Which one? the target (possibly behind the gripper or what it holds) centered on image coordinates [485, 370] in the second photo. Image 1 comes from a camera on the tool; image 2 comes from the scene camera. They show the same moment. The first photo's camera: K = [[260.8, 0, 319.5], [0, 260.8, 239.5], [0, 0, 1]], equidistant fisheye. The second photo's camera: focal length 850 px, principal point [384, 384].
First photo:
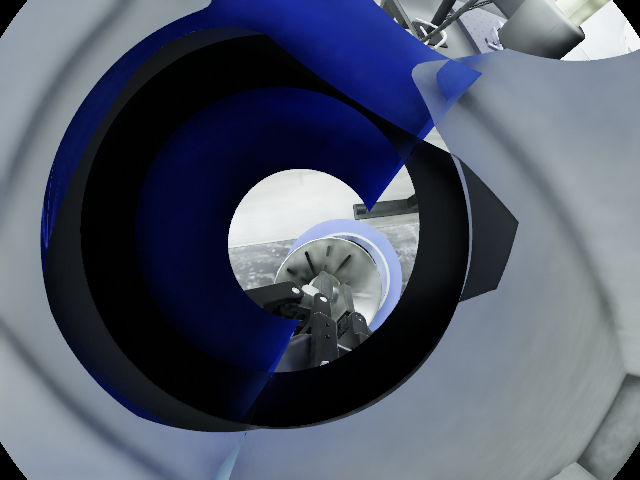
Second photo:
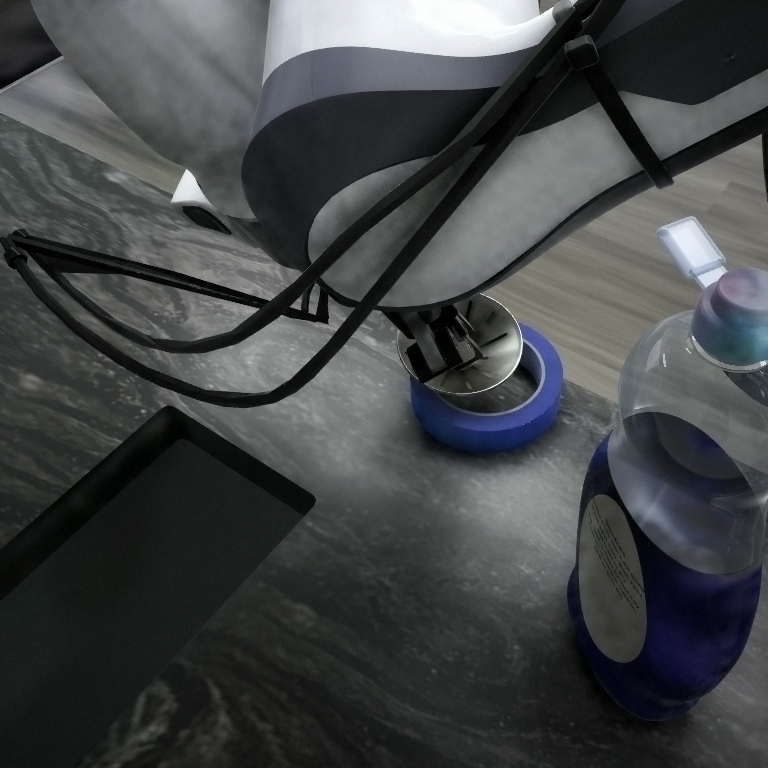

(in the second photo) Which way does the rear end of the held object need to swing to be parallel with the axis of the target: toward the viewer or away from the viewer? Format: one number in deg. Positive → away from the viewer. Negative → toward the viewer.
10
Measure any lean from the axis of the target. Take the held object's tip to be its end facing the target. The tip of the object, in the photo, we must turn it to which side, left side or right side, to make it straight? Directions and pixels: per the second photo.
right
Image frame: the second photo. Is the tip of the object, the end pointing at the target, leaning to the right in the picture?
No
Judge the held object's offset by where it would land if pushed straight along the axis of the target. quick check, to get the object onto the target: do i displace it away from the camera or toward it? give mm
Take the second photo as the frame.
toward the camera, 6 mm
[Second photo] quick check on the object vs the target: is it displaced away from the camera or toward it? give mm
away from the camera, 6 mm
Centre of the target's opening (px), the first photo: [344, 280]
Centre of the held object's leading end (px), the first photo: [324, 291]
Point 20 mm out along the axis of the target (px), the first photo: [349, 281]
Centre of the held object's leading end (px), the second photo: [458, 354]
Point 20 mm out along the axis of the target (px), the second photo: [486, 350]
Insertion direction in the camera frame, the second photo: [0.07, 0.65, 0.75]
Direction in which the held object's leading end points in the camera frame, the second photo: [0.02, 0.52, 0.86]
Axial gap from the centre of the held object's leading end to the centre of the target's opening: 10 mm
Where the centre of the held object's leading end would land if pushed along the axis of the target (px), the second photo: [458, 363]
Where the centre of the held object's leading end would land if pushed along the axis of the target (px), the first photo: [323, 290]
